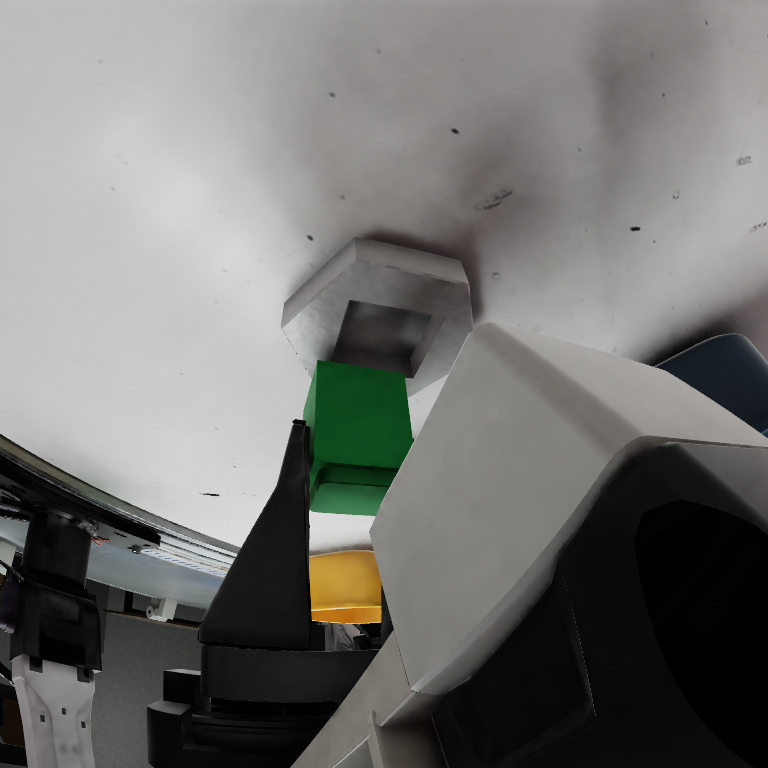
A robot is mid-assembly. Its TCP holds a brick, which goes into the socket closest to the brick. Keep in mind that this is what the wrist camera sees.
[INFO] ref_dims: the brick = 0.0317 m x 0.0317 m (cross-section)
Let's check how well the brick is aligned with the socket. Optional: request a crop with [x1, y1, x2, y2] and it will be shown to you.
[240, 220, 560, 540]
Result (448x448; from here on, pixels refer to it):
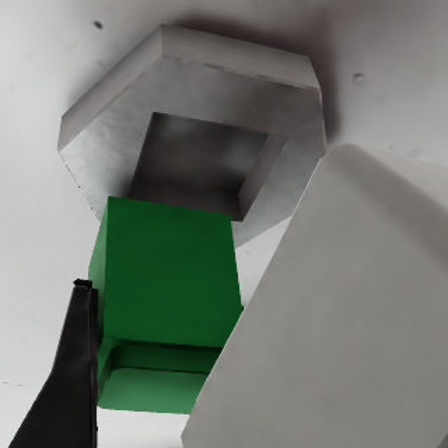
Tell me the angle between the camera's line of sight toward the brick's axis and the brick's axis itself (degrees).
53 degrees
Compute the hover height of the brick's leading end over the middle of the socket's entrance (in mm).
5.7 mm
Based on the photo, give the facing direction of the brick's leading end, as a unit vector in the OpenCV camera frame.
[-0.07, -0.79, 0.61]
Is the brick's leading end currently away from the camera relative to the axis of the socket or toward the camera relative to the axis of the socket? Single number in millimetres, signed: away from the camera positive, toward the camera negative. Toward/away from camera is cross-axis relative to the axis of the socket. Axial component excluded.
19.8
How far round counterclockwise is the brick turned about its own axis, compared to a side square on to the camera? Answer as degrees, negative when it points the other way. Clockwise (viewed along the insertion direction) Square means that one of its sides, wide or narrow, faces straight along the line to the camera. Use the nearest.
-15
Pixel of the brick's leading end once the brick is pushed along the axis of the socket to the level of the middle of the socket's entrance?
(154, 225)
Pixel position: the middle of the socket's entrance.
(202, 172)
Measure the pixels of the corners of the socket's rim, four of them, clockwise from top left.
(153, 111), (289, 136), (242, 222), (124, 206)
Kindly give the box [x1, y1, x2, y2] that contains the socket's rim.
[124, 111, 289, 222]
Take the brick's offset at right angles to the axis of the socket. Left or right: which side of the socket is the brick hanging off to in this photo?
left
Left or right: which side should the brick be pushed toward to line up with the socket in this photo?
right
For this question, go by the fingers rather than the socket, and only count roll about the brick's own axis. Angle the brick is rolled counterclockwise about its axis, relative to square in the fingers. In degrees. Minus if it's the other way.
0
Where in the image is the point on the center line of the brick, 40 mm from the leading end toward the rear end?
(159, 380)
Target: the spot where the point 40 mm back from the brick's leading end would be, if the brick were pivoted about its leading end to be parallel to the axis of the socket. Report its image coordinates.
(160, 380)
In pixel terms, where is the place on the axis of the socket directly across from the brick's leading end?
(204, 189)
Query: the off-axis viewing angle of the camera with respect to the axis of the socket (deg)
46 degrees
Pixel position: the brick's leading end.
(155, 242)
